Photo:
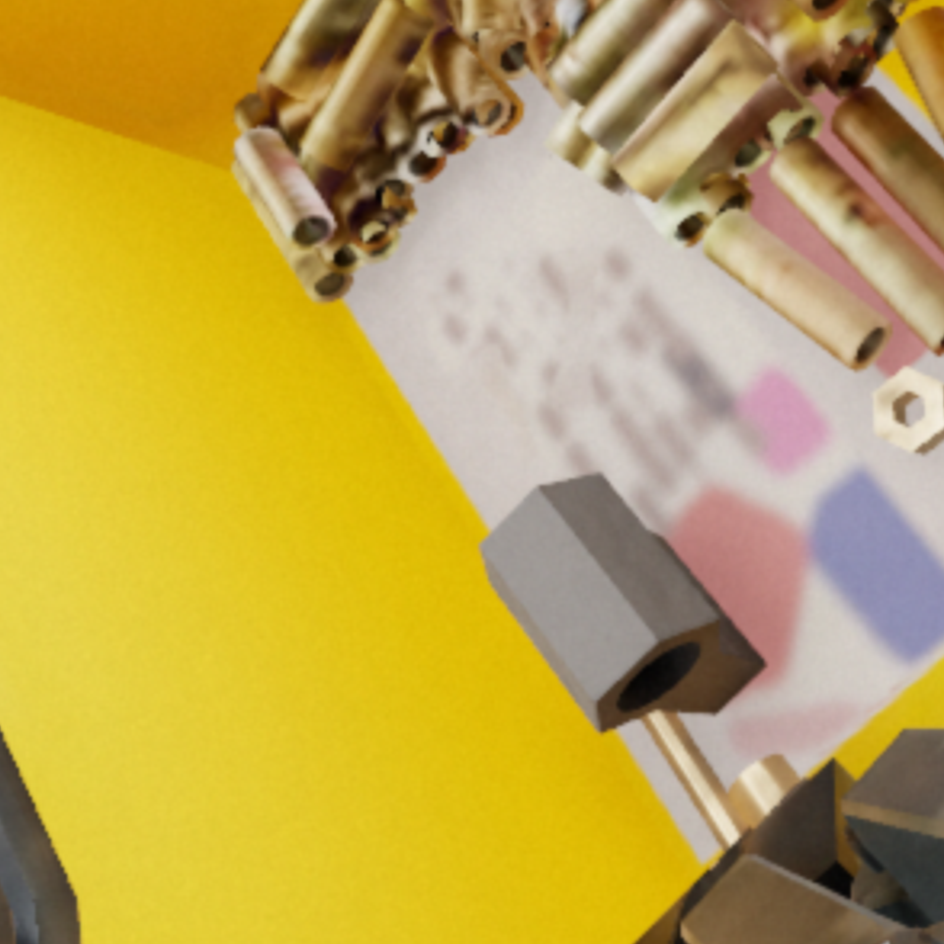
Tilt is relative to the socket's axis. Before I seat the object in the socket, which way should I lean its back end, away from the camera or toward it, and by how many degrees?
Away from the camera, by 8 degrees.
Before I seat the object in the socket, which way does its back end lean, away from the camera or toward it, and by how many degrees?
Toward the camera, by 8 degrees.
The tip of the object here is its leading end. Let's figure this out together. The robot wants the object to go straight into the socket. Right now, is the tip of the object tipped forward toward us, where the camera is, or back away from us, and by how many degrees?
Back away from us, 8 degrees.
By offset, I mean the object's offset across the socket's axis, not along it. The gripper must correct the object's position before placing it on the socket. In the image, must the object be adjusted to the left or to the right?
To the left
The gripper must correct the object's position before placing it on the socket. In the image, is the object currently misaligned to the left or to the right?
To the right
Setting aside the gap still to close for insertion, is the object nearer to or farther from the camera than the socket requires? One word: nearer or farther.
farther
